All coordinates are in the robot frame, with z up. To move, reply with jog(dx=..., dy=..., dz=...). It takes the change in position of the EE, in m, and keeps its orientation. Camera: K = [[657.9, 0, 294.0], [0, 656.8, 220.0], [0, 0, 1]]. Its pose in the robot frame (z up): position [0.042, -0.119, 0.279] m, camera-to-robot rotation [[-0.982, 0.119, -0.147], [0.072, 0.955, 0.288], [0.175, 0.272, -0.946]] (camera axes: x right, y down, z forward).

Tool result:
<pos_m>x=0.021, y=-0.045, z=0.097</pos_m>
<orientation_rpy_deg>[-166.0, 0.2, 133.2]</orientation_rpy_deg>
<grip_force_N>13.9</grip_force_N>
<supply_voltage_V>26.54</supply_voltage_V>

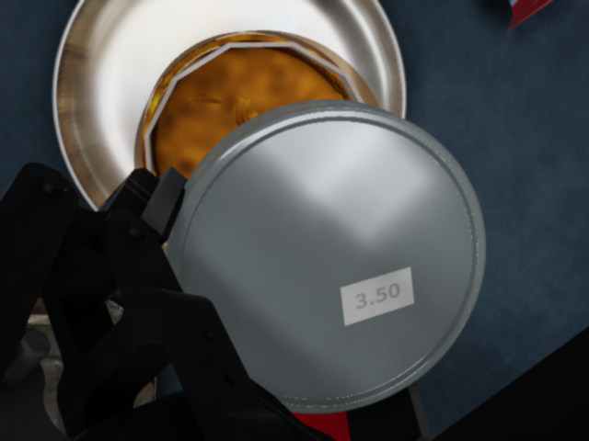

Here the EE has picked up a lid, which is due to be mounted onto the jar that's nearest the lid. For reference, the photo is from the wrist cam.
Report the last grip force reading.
13.9 N
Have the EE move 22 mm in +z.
jog(dx=0.000, dy=0.000, dz=0.022)
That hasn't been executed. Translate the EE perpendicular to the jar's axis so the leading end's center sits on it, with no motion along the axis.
jog(dx=0.009, dy=-0.019, dz=0.000)
